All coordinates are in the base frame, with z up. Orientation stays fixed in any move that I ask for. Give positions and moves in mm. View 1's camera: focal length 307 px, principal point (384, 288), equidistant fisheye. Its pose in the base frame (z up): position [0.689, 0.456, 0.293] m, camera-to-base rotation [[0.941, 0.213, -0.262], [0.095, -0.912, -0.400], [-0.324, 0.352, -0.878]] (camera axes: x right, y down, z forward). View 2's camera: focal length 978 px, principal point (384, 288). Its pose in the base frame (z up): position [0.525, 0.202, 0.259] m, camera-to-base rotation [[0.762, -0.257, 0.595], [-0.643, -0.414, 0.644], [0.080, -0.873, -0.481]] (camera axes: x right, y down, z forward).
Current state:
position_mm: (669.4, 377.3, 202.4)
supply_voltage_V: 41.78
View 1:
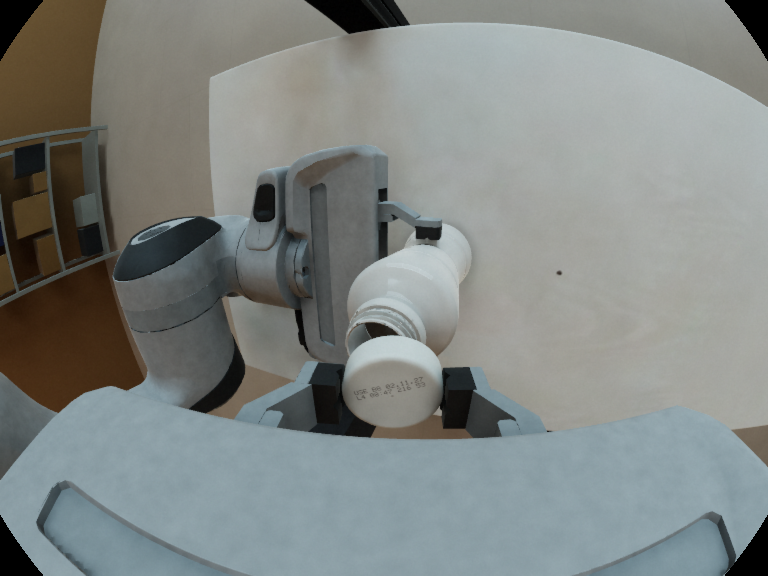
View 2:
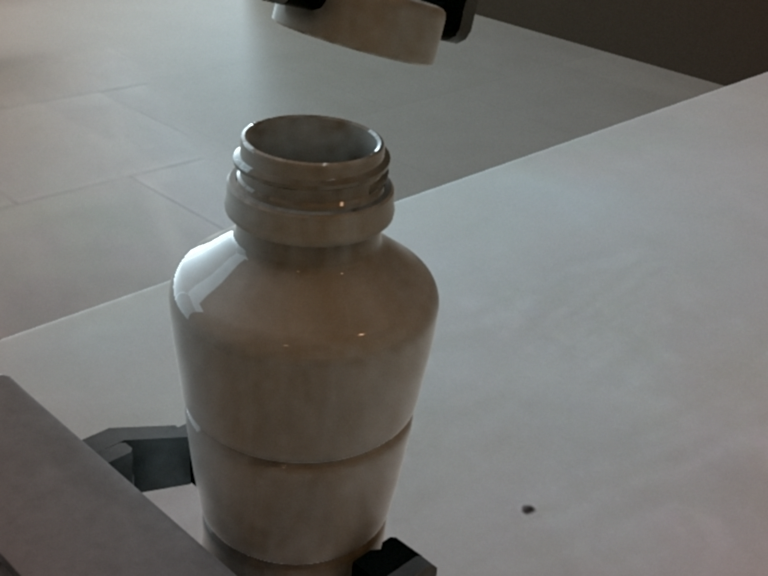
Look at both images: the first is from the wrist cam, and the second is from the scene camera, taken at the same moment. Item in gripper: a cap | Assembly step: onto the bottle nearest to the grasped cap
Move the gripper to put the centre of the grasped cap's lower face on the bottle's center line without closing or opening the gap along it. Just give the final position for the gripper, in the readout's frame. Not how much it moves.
(655.4, 372.4, 202.4)
